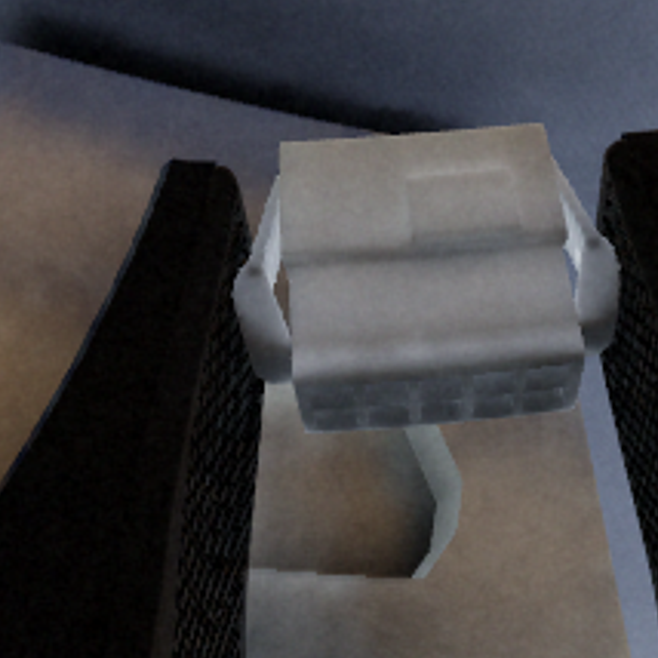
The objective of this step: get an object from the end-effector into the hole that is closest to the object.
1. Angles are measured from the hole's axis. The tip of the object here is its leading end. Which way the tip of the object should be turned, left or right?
It should be turned to the left.
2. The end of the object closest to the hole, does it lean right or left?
It leans right.
